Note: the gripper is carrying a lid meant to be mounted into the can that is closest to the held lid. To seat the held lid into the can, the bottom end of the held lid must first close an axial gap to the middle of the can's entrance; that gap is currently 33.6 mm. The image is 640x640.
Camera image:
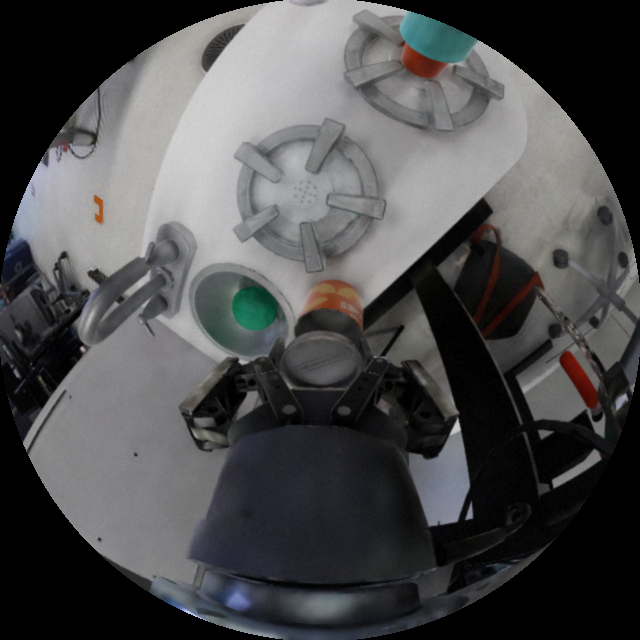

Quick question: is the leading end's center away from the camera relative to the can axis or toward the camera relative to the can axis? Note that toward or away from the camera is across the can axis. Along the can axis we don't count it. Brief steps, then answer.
Leading end at [321, 360], can at [327, 337]
Gap along the axis ≈ 33.6 mm
Pushed straight in, it lands at [327, 334]
Its miss has a component of 2.8 px toward the camera
Scale that way ≈ 0.81 px/mm
Offset = 2.8 / 0.81 = 3.5 mm
So: toward
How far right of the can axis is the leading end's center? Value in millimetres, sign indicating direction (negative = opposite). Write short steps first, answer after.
Leading end at [321, 360], can at [327, 337]
Gap along the axis ≈ 33.6 mm
Pushed straight in, it lands at [327, 334]
Its miss has a component of 1.1 px left
Scale that way ≈ 1.09 px/mm
Offset = 1.1 / 1.09 = 1.0 mm
So: -1.0
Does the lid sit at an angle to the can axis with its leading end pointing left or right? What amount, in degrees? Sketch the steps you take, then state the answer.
Leading end at [321, 360]
10 mm back along its center line: [321, 369]
If it were straight, that would be at [319, 370]
The difference has a component of 1.9 px right
At about 1.3 px/mm, that's 1.9 / 1.3 = 1.5 mm
Its back end leans asin(1.5 / 10) = 9° that way, so its leading end points left
So: left, 9°
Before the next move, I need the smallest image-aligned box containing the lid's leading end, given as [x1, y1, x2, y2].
[284, 330, 358, 384]
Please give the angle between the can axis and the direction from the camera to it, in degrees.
42°
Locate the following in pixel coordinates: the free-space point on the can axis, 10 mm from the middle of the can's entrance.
[326, 344]
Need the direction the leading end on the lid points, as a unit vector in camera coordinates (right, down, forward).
[0.01, -0.55, 0.84]
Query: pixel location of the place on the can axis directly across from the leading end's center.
[322, 363]
